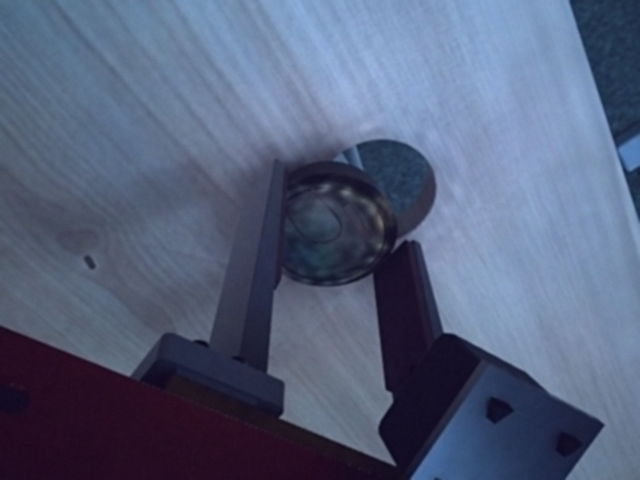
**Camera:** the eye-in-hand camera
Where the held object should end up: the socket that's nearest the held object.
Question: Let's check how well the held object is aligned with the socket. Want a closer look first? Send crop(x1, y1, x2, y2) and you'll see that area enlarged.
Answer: crop(150, 0, 480, 330)
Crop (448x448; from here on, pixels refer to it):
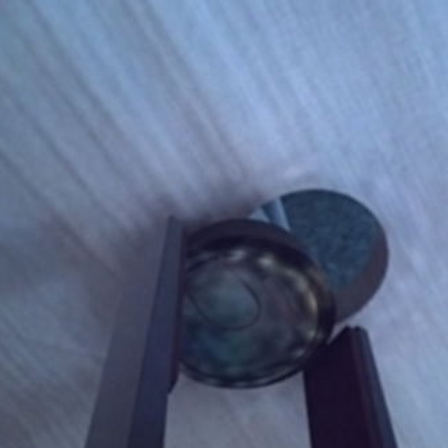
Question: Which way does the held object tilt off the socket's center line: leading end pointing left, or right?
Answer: right
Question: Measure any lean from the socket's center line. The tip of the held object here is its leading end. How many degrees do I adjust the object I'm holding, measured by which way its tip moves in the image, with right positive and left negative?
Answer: -5°
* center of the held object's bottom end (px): (241, 286)
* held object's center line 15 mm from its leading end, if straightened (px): (246, 316)
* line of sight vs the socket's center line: 31°
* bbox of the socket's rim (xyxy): [227, 190, 387, 331]
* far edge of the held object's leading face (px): (258, 345)
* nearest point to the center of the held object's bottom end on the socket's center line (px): (312, 277)
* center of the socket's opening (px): (308, 265)
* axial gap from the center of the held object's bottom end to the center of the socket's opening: 6.6 mm
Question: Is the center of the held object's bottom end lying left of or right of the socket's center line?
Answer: left
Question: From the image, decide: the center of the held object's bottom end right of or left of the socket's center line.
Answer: left
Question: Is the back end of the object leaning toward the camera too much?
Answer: No
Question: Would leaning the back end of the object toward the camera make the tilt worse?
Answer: No
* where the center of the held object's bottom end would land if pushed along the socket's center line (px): (239, 274)
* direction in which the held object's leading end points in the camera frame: [-0.01, -0.62, 0.79]
